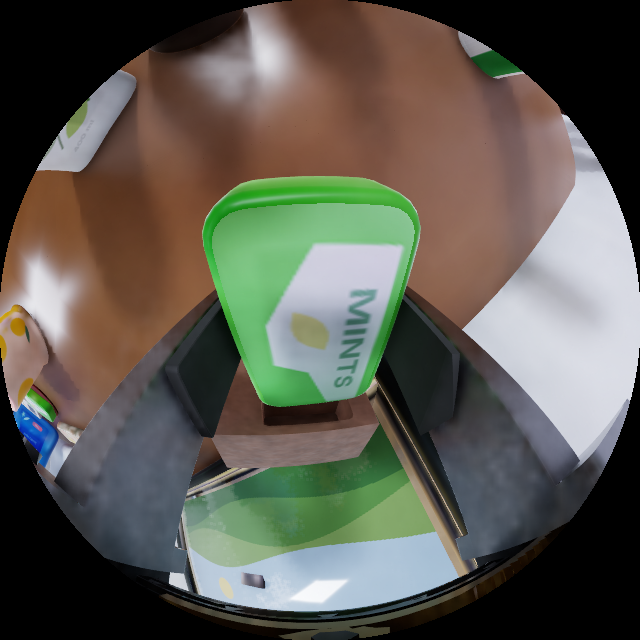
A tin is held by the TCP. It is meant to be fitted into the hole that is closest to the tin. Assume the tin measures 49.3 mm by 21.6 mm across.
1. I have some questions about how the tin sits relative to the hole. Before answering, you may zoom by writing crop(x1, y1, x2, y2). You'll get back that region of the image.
crop(110, 120, 490, 500)
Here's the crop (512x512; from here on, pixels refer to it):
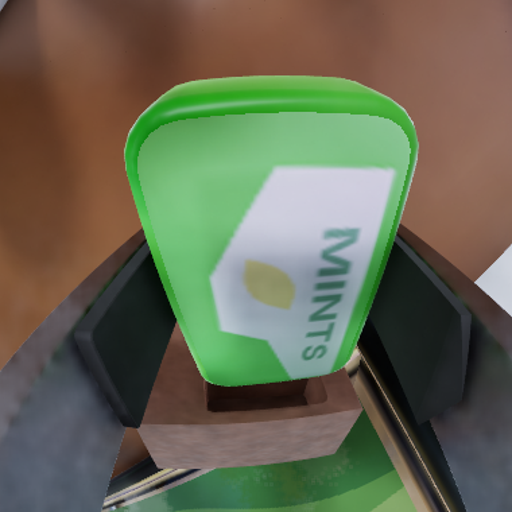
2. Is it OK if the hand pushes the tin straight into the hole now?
No. Tilt the tin's back end 5° to the right and 14° away from the viewer, pivoting on its leading end. Roll it 2° anticlockwise, as seen from its back end. Move the tin 2 mm to the left and 5 mm away from the viewer. Then slide it straight in.
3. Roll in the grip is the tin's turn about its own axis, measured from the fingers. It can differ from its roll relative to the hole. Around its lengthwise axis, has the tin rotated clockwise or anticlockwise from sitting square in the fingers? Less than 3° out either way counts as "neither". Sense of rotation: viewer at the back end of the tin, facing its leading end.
anticlockwise
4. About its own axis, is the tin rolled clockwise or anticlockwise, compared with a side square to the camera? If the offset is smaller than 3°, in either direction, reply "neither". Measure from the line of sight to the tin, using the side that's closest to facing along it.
anticlockwise
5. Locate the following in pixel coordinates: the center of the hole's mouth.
x=265, y=385
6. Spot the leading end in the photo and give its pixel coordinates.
x=273, y=358
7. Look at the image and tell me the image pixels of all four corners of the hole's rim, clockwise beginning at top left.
x=203, y=366, x=314, y=361, x=330, y=402, x=204, y=412
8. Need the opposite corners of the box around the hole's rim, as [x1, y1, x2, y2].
[203, 361, 330, 412]
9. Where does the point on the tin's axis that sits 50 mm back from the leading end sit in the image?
x=272, y=252
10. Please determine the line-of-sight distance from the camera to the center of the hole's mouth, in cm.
12.9 cm
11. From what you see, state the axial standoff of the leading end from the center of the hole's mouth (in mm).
24 mm
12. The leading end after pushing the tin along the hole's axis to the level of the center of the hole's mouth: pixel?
x=267, y=394
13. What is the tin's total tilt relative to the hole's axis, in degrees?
15°
